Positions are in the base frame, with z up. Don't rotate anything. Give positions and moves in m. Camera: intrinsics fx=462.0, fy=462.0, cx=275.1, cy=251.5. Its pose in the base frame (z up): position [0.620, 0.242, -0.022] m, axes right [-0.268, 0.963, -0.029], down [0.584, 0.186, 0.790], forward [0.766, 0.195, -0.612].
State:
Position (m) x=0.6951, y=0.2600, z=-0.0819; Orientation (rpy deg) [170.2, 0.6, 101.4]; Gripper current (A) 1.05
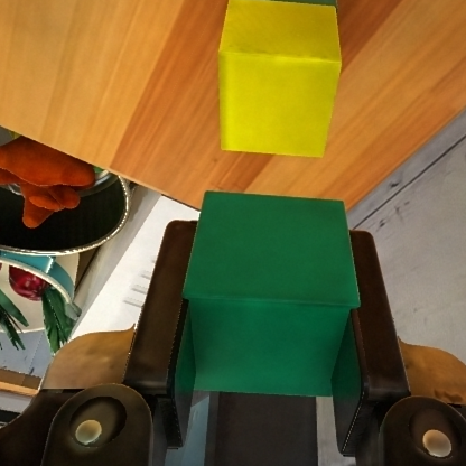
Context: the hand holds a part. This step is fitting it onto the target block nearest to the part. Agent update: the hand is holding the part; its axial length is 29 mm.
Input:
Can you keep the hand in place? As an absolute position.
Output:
x=0.6951, y=0.2600, z=-0.0819
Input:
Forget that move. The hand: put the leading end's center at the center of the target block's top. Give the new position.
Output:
x=0.6849, y=0.2574, z=-0.1181
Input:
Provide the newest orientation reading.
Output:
[170.2, 0.6, 101.4]
